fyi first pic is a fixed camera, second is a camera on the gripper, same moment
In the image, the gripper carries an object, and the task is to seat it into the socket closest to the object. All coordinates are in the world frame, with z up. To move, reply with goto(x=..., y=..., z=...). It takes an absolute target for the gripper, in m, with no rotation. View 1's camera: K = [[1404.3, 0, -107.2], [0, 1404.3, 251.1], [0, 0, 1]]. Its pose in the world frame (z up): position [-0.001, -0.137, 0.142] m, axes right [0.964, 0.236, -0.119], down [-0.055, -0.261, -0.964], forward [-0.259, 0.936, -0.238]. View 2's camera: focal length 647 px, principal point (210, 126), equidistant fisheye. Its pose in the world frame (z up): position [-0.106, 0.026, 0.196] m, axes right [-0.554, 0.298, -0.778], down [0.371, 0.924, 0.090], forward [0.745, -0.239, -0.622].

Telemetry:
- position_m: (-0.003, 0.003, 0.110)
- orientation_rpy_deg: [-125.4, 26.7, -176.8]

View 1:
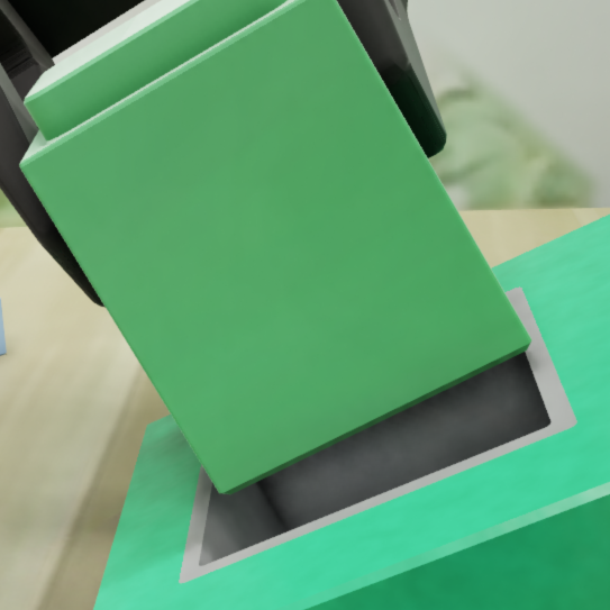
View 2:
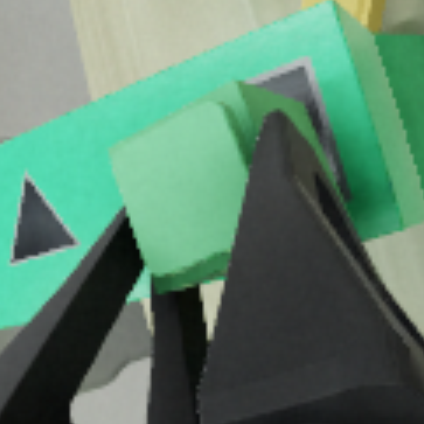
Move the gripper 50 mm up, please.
goto(x=-0.003, y=0.003, z=0.160)
